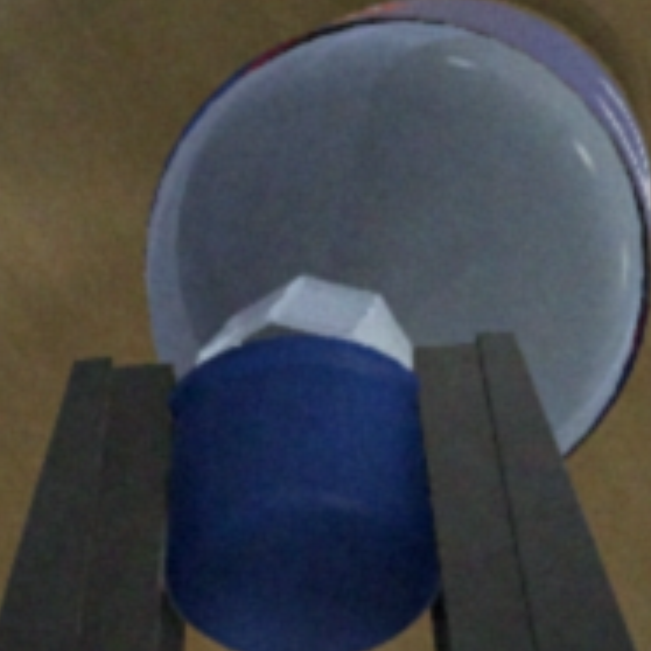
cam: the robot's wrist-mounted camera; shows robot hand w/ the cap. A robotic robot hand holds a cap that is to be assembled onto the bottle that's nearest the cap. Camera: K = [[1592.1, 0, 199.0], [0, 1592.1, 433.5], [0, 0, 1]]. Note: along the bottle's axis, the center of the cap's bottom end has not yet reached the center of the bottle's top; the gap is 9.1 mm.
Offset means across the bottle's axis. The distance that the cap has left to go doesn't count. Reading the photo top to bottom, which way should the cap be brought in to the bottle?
Toward the bottom
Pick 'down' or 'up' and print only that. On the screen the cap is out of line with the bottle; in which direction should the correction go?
down
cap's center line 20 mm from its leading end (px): (302, 570)
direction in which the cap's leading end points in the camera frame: [0.01, -0.73, 0.68]
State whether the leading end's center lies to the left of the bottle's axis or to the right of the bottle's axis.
right
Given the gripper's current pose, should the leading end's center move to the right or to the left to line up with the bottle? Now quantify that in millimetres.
left, 3 mm
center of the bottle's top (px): (289, 418)
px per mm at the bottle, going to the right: 7.8
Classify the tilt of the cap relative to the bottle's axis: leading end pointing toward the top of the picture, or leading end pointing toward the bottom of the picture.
up
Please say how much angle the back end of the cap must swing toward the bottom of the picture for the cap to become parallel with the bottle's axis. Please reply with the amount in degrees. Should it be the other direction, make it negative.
-28.0
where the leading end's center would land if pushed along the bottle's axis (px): (312, 415)
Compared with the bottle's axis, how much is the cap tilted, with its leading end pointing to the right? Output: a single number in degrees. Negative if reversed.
-12.8
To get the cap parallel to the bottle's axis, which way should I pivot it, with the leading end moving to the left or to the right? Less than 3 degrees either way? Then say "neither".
right
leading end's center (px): (297, 438)
